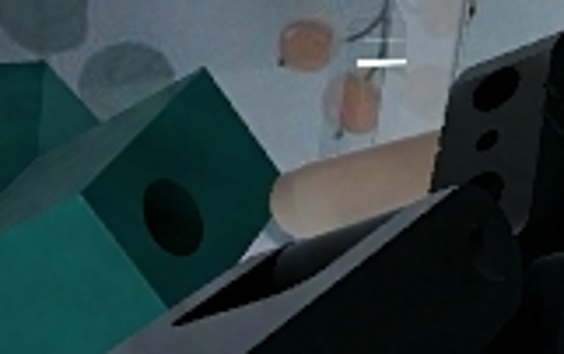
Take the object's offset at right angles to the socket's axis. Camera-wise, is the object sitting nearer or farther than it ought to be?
farther

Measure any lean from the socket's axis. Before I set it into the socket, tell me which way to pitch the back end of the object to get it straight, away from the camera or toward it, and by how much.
Away from the camera by 7°

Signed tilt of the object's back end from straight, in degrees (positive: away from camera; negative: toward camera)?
-7°

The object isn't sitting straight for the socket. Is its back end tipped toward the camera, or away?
Toward

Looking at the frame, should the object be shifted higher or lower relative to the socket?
Higher

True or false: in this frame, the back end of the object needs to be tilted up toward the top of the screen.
True

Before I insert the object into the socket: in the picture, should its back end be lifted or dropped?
Lifted

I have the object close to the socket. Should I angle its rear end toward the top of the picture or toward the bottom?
Top
